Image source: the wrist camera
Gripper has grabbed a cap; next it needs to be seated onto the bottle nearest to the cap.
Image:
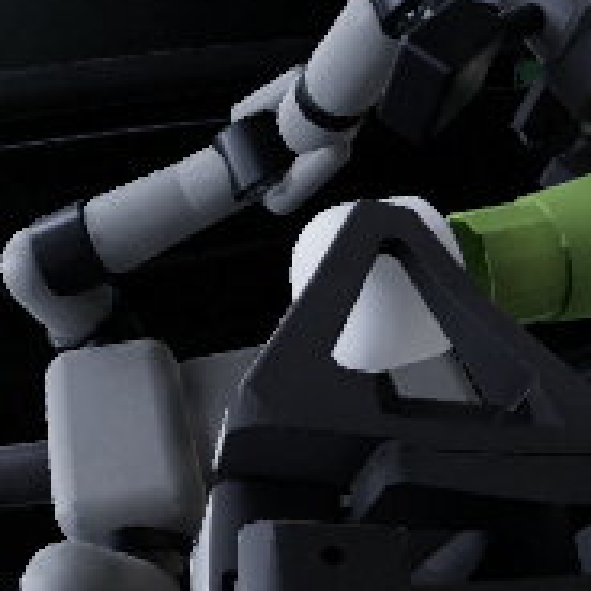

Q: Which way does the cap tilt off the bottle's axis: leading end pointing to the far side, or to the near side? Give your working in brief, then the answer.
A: If it were straight, the cap would be seen about 69° from end-on
It's seen about 55° from end-on
Its back end leans 69 - 55 = 14° to the near side, so its leading end points to the far side
Answer: far side
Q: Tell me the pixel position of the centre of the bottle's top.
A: (463, 275)
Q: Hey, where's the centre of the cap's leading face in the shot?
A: (416, 276)
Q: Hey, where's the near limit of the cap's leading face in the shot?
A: (465, 265)
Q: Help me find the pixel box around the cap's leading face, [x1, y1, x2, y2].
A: [372, 196, 468, 355]
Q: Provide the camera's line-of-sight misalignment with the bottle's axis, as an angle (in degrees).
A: 65
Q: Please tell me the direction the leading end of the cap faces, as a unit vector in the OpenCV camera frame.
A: [0.81, -0.09, 0.58]
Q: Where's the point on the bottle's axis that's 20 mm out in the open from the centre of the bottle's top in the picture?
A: (401, 289)
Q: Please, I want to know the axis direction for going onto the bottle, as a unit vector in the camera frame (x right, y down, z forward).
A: [0.92, -0.14, 0.37]
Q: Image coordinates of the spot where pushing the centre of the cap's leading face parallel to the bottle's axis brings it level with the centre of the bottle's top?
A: (480, 263)
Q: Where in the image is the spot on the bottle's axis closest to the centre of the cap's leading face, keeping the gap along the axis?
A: (402, 288)
